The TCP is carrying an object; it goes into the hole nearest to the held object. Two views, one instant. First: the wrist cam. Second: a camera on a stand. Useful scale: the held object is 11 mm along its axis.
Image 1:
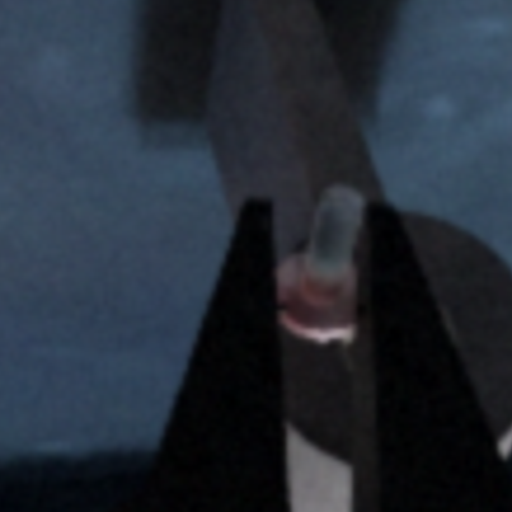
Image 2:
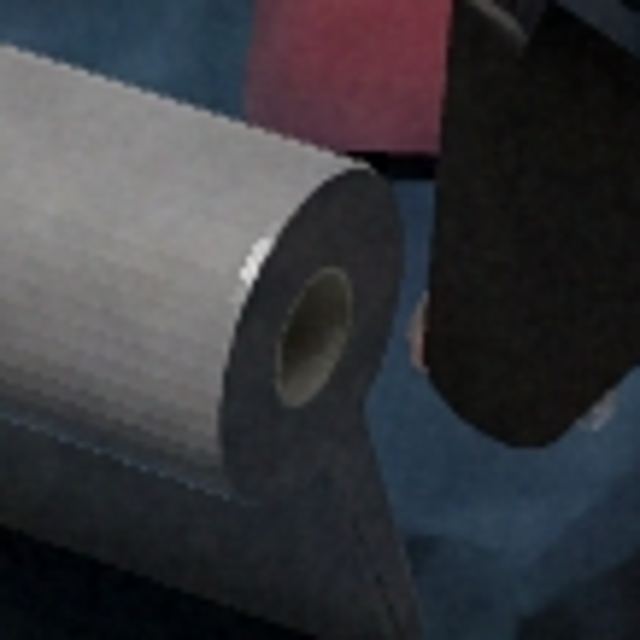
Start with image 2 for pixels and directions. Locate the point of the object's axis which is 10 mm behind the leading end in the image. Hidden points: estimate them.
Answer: [594, 403]

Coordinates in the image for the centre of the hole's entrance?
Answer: [314, 337]

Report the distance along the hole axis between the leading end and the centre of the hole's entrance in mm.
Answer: 3.0 mm

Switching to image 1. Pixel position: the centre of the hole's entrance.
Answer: [398, 340]

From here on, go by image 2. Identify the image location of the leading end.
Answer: [423, 301]

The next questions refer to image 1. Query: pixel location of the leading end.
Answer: [315, 311]

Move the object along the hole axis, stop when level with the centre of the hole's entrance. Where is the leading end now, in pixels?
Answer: [310, 330]

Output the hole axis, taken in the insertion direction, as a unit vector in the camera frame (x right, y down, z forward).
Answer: [-0.04, 0.43, 0.90]

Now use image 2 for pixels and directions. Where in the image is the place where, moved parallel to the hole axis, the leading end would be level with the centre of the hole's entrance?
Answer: [370, 283]

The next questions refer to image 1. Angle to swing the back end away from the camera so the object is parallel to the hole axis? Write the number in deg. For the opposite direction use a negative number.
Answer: -14

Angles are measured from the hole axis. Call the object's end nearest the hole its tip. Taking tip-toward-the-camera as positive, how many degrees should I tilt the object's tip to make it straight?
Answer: -14 degrees

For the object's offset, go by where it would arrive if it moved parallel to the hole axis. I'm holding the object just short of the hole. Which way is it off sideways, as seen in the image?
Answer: Left.

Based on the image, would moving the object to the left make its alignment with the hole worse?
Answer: Yes

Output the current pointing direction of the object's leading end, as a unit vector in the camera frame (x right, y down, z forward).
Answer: [-0.10, 0.62, 0.78]

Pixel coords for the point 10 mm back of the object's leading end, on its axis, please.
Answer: [340, 209]

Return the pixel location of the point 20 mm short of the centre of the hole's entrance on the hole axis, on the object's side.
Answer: [442, 204]

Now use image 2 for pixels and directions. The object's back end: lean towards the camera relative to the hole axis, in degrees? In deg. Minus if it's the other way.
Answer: -7

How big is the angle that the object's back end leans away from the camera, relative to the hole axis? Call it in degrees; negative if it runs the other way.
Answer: +7
